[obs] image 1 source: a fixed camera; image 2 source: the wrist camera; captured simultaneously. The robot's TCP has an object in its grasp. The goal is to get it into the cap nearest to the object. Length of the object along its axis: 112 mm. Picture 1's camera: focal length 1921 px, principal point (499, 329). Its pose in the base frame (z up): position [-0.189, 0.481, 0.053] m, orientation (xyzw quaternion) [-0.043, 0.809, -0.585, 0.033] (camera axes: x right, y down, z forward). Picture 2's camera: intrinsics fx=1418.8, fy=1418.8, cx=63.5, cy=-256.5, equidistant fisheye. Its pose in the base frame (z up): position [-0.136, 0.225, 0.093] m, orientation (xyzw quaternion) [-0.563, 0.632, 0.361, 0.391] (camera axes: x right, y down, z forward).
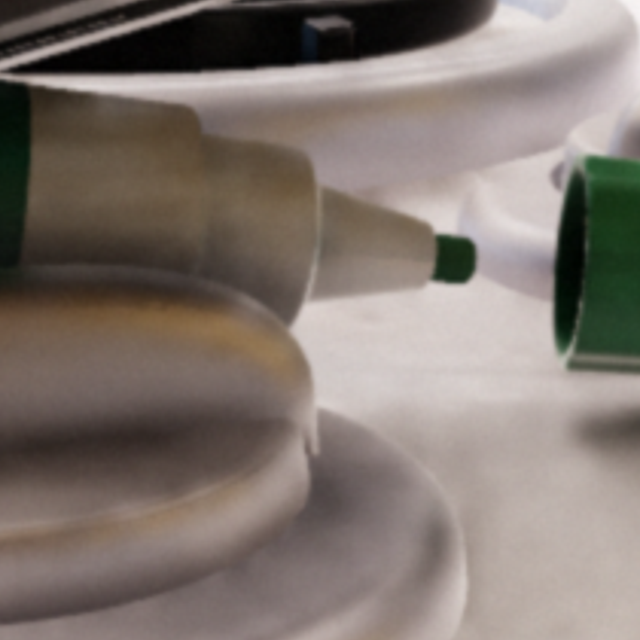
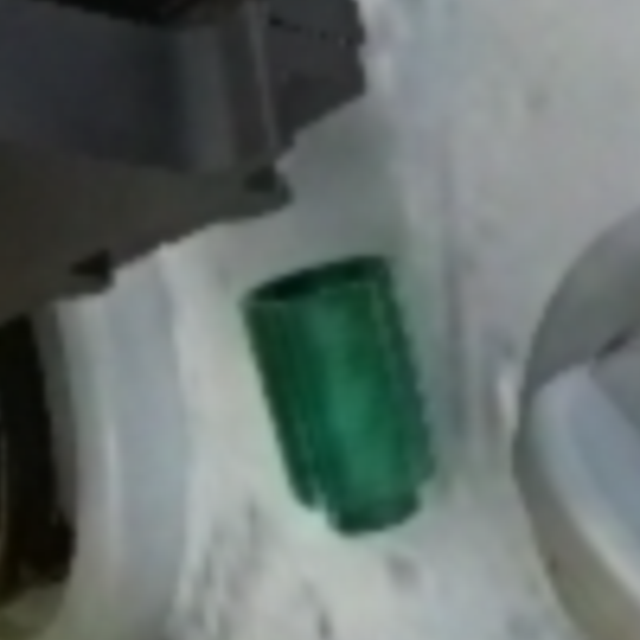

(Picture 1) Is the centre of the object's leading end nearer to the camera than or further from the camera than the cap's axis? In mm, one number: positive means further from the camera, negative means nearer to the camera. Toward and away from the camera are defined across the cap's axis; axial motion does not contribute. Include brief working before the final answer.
Picture 1: leading end at (471, 261), cap at (569, 261)
Picture 2: leading end at (280, 209), cap at (317, 278)
Let g be the gap along the axis, d the offset away from picture 1's camera, and s the offset downward in picture 1
s ≈ 0.6 mm
In picture 1 it looks 7.2 mm out along the axis: 0.99 g + 0.15 d = 7.2
In picture 2 it looks -1.9 mm across the axis (right is positive): 0.75 d + 0.67 s = -1.9
Solving: g = 7.7 mm, d = -3.1 mm
So: -3.1
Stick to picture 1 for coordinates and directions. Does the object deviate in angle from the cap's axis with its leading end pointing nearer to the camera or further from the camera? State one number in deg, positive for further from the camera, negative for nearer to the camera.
+14
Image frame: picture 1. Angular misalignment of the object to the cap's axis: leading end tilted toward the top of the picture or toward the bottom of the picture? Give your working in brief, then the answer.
Leading end at (471, 261)
30 mm back along its center line: (61, 215)
If it were straight, that would be at (58, 228)
The difference has a component of 13.3 px toward the top of the picture
At about 14.25 px/mm, that's 13.3 / 14.25 = 0.9 mm
Its rear end leans asin(0.9 / 30) = 2° that way, so its leading end points toward the bottom of the picture
So: down
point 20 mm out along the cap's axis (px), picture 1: (305, 240)
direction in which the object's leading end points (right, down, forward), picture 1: [0.93, 0.09, 0.36]
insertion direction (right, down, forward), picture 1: [0.99, 0.08, 0.12]
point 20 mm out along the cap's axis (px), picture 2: (269, 93)
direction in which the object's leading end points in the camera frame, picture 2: [0.41, 0.84, -0.36]
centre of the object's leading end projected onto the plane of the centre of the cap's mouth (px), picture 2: (298, 279)
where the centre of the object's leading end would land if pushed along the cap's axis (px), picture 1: (575, 270)
